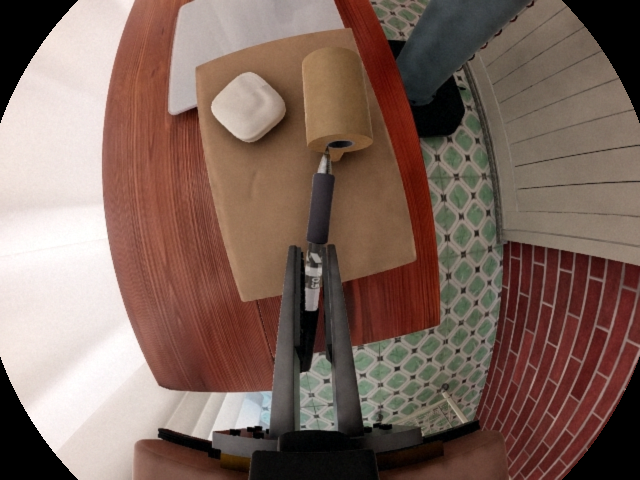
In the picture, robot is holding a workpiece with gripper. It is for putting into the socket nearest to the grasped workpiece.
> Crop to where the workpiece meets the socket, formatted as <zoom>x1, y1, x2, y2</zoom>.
<zoom>280, 130, 380, 230</zoom>
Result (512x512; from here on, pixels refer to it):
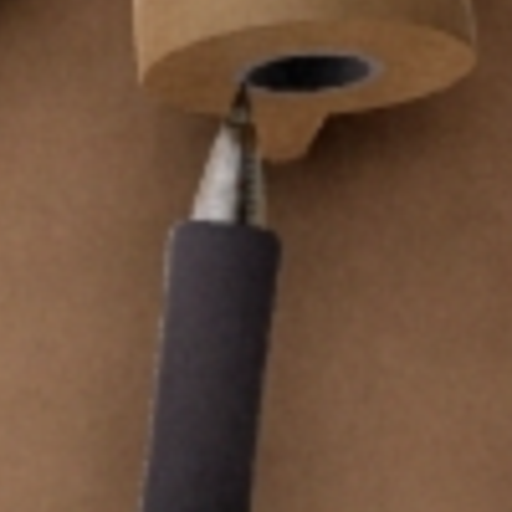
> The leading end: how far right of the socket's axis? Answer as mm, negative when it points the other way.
-6.8
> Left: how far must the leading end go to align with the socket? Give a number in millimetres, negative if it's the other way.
-6.8
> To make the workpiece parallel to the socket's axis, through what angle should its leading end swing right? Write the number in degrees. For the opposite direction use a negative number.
-10.8
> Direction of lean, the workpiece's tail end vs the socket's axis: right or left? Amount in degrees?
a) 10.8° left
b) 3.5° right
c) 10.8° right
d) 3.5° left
a
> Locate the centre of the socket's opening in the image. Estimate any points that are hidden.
(308, 74)
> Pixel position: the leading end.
(244, 80)
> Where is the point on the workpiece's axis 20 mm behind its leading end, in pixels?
(223, 264)
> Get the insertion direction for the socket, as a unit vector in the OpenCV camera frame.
[-0.07, -0.99, -0.11]
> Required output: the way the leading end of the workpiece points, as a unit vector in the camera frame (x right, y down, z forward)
[0.11, -0.98, -0.18]
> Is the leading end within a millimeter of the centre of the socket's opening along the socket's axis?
Yes
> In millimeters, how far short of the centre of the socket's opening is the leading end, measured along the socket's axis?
0.6 mm
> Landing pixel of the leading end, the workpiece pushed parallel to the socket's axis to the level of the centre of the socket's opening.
(244, 74)
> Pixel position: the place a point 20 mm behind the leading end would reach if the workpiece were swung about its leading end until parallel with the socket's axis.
(259, 263)
